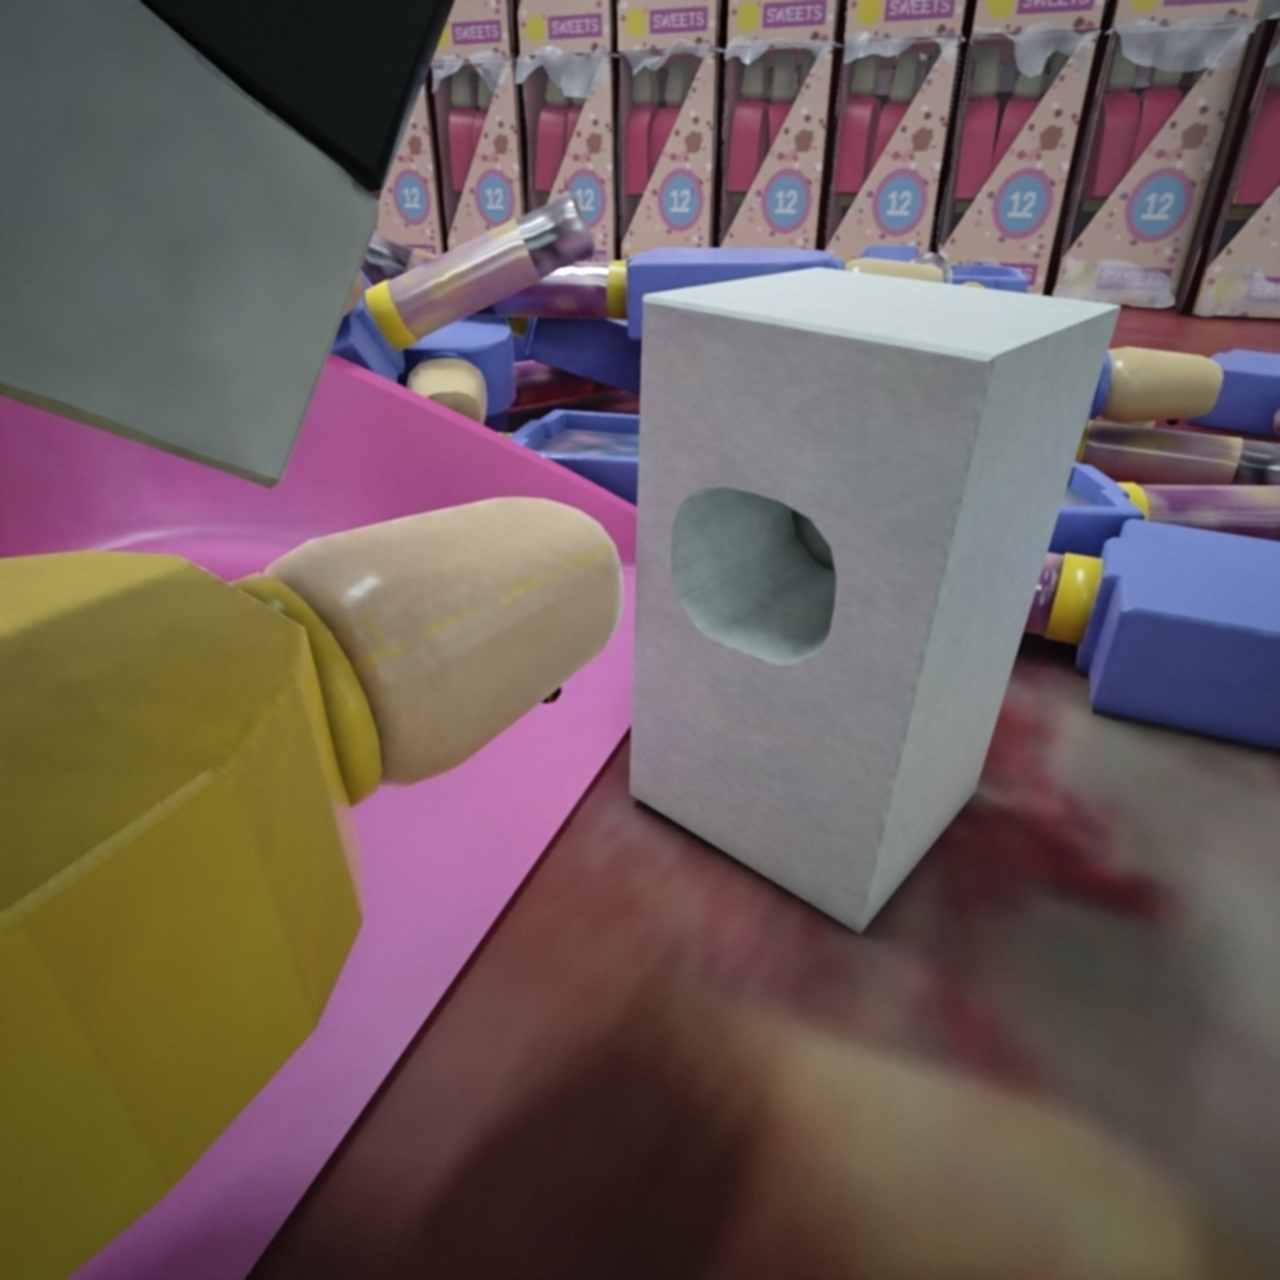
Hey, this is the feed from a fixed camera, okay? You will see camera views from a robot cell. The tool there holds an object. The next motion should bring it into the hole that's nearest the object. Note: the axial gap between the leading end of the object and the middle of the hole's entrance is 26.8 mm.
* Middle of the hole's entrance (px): (747, 576)
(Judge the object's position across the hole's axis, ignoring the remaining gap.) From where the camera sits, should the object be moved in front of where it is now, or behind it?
in front
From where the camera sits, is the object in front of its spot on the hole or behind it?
behind
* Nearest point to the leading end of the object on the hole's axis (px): (622, 646)
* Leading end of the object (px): (571, 565)
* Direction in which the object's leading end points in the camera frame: [0.66, -0.39, 0.65]
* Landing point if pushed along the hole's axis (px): (703, 507)
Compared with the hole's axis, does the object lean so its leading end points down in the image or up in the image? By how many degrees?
1° up
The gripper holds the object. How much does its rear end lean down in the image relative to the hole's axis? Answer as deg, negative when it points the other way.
+1
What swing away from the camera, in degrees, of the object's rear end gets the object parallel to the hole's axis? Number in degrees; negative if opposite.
-1
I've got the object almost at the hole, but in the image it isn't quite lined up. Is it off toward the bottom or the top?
top
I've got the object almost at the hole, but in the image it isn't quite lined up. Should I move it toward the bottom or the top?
bottom
